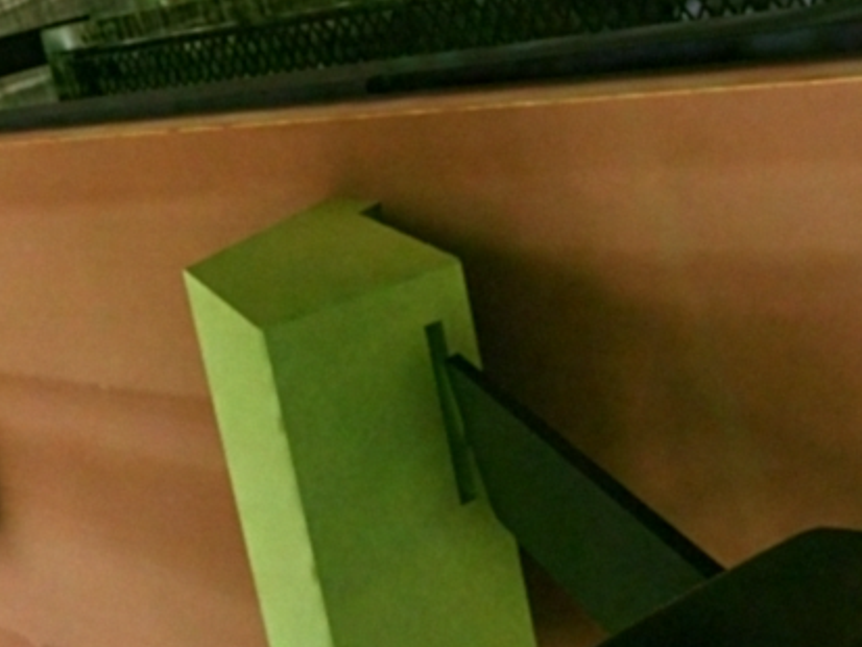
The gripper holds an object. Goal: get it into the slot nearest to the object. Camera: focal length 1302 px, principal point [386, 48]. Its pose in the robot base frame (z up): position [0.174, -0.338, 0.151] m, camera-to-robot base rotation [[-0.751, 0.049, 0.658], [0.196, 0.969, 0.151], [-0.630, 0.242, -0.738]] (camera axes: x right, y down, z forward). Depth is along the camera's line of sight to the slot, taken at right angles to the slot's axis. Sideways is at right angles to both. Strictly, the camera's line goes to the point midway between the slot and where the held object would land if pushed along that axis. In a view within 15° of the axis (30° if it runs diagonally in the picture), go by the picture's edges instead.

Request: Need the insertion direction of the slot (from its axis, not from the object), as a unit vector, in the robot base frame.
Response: [0.90, 0.00, -0.43]
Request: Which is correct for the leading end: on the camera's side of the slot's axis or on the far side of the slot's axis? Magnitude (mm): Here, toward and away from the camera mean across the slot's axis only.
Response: 3 mm to the far side
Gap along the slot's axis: 2 mm
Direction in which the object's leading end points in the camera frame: [-0.36, -0.11, 0.93]
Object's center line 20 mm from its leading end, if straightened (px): [550, 487]
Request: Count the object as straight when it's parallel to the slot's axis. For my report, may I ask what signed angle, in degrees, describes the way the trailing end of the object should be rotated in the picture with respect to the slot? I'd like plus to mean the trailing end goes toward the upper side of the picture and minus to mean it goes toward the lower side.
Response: +4°
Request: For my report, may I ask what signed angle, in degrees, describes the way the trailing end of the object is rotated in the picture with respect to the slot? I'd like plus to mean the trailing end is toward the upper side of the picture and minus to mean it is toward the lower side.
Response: -4°
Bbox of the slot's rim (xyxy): [424, 319, 477, 506]
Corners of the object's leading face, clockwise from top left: [439, 355], [452, 348], [506, 509], [493, 516]
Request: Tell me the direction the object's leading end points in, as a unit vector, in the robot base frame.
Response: [0.87, -0.04, -0.48]
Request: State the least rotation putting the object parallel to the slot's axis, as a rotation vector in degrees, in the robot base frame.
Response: [1, -4, 2]
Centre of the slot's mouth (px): [451, 413]
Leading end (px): [473, 433]
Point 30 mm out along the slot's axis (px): [569, 495]
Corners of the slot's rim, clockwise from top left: [424, 326], [441, 319], [477, 499], [460, 506]
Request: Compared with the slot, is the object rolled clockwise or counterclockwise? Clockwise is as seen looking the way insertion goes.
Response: Counterclockwise
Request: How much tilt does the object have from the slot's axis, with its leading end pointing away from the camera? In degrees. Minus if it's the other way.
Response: 0
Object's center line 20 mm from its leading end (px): [543, 497]
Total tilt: 4°
